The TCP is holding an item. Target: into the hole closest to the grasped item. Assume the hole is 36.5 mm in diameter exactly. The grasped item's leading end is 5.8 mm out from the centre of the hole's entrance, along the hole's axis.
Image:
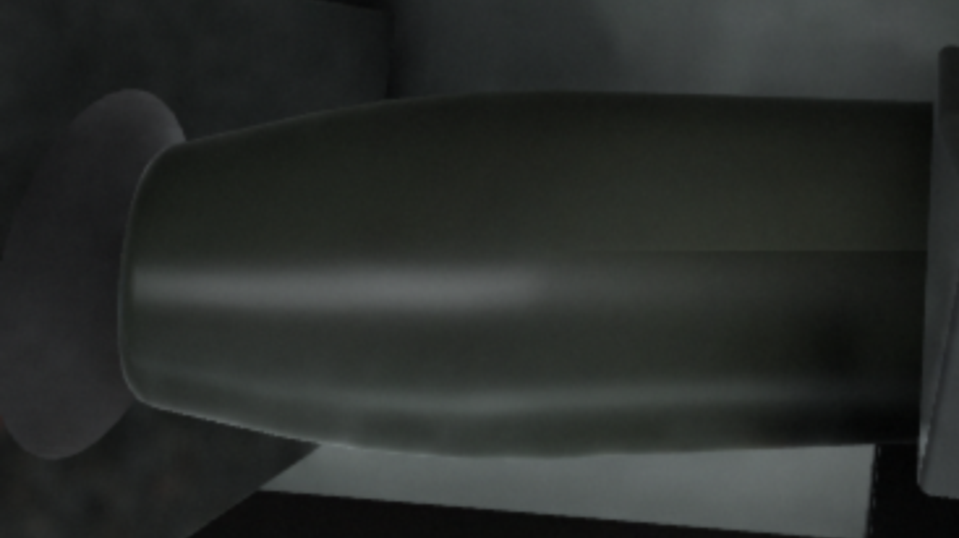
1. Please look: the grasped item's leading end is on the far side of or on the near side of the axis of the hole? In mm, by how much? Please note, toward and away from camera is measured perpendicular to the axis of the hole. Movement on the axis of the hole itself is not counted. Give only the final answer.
Near side, 4.3 mm
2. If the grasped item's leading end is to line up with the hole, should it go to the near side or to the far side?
Far side
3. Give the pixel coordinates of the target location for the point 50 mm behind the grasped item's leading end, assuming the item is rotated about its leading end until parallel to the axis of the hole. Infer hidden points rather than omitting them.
(665, 324)
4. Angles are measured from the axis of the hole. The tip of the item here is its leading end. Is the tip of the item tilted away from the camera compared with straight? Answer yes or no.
no
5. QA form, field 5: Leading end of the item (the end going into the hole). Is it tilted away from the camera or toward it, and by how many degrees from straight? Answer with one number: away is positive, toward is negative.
-12°
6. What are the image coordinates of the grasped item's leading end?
(146, 273)
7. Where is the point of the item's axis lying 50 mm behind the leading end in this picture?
(670, 269)
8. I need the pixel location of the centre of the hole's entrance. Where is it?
(105, 270)
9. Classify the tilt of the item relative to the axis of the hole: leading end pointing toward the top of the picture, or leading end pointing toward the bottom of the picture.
Down
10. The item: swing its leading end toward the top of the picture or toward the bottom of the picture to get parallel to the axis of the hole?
Up
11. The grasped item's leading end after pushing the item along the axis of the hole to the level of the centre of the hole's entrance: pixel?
(83, 267)
